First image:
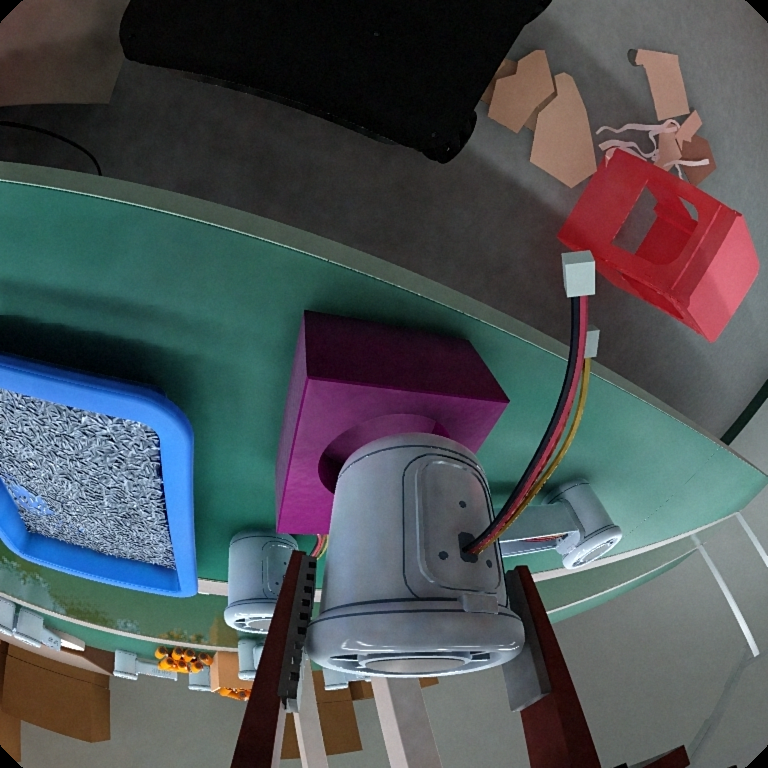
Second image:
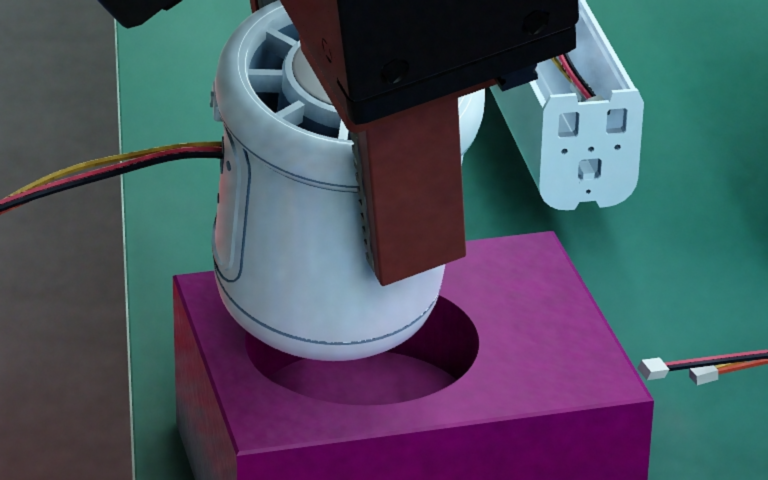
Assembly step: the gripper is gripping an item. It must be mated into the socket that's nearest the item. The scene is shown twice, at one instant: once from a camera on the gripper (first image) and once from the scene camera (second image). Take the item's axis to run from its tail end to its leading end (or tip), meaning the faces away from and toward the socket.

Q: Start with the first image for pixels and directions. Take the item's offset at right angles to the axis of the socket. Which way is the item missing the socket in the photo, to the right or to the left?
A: It's missing it to the right.

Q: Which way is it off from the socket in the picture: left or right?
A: Right

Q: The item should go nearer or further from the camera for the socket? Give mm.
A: Further, 4.8 mm.

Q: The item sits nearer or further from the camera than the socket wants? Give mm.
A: Nearer, 4.8 mm.

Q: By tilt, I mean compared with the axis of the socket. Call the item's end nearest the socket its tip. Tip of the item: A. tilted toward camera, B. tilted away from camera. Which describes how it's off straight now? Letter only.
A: B

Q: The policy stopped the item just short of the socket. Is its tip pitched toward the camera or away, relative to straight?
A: Its tip is pitched away from the camera.

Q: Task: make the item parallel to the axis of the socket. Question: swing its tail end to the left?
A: No

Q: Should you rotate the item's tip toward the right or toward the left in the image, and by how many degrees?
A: Toward the left, 12°

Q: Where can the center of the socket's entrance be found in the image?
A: (386, 464)

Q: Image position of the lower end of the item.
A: (411, 478)

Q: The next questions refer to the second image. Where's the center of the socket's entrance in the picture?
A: (362, 339)

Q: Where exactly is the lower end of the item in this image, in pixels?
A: (325, 287)

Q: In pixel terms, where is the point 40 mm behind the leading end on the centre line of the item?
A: (342, 153)

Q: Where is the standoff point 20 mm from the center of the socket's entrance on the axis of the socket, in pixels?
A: (363, 264)

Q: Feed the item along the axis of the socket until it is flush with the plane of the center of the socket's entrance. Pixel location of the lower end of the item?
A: (325, 334)

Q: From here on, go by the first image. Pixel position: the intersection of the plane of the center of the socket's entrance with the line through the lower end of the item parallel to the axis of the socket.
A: (403, 451)
